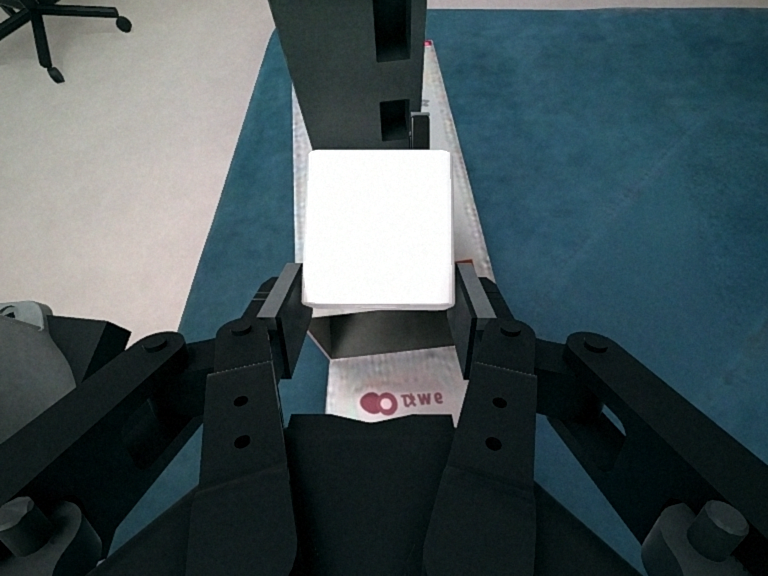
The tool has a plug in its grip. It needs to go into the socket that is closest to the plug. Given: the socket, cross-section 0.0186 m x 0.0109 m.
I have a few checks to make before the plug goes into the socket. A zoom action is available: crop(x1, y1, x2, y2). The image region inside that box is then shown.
crop(290, 20, 500, 230)
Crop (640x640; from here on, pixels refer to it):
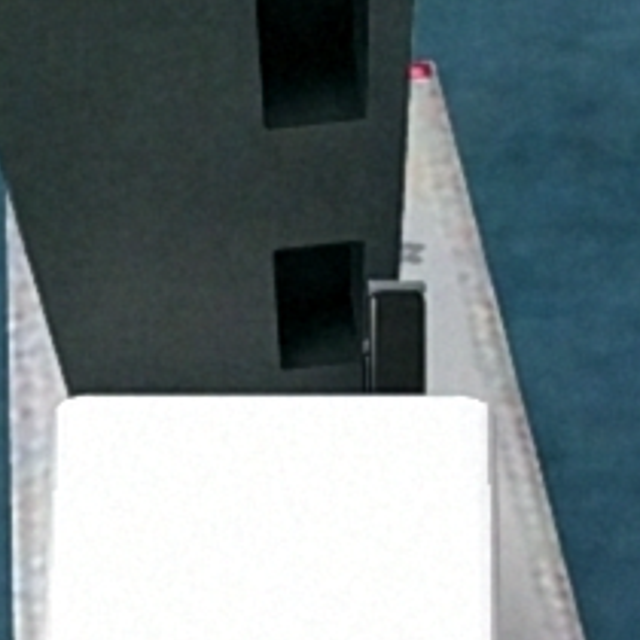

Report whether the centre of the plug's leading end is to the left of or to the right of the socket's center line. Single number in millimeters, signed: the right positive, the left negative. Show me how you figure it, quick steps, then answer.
Leading end at (393, 312), socket at (319, 309)
Gap along the axis ≈ 3.3 mm
Pushed straight in, it lands at (389, 293)
Its miss has a component of 71.2 px to the right
Scale that way ≈ 8.19 px/mm
Offset = 71.2 / 8.19 = 8.7 mm
=> 8.7

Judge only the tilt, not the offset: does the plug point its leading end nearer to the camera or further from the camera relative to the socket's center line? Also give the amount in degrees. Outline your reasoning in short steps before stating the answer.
Leading end at (393, 312)
30 mm back along its center line: (393, 550)
If it were straight, that would be at (430, 510)
The difference has a component of 42.6 px further from the camera
At about 5.36 px/mm, that's 42.6 / 5.36 = 7.9 mm
Its back end leans asin(7.9 / 30) = 15° that way, so its leading end points nearer to the camera
=> 15 degrees nearer

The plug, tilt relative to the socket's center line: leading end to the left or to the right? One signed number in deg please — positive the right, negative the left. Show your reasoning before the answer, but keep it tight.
Leading end at (393, 312)
30 mm back along its center line: (393, 550)
If it were straight, that would be at (430, 510)
The difference has a component of 42.2 px to the left
At about 8.81 px/mm, that's 42.2 / 8.81 = 4.8 mm
Its back end leans asin(4.8 / 30) = 9° that way, so its leading end points to the right
=> 9

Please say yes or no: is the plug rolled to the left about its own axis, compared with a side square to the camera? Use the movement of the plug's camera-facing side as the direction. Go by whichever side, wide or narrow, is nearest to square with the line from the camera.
No

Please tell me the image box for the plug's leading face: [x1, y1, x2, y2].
[363, 277, 426, 344]

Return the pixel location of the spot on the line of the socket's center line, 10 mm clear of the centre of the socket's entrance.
(329, 369)
